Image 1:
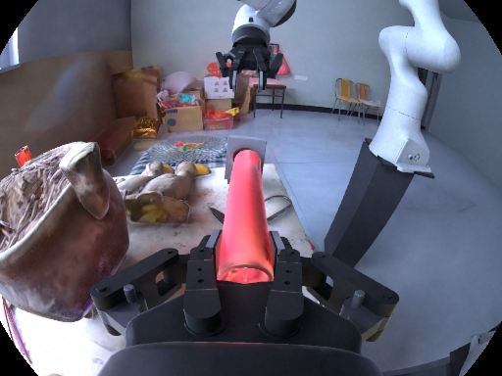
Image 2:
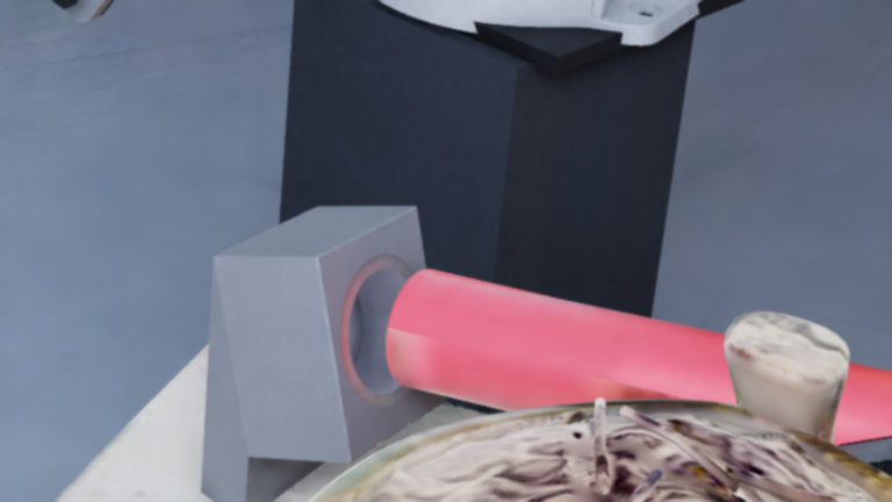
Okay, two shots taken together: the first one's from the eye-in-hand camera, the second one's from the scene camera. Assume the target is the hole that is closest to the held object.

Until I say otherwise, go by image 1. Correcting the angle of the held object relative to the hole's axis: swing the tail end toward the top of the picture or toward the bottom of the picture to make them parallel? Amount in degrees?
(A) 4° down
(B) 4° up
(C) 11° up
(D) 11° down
C
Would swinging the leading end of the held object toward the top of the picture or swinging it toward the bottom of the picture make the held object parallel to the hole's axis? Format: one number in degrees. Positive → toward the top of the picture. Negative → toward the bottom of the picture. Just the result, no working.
-11
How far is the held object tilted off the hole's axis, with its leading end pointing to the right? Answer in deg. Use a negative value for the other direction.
0
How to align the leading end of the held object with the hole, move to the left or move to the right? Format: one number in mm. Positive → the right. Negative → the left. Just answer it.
-4
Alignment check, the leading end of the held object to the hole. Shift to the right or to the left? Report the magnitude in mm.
Left, 4 mm
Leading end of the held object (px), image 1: (247, 161)
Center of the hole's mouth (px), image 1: (244, 160)
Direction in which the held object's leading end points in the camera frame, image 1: [-0.01, -0.51, 0.86]
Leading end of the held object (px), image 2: (415, 327)
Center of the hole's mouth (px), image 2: (385, 331)
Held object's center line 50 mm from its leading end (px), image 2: (561, 360)
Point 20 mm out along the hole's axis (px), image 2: (440, 333)
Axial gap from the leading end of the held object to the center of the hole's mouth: 9 mm
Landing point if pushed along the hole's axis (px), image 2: (391, 326)
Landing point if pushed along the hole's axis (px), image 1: (247, 160)
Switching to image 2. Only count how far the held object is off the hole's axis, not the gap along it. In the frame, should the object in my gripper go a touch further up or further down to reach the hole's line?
down
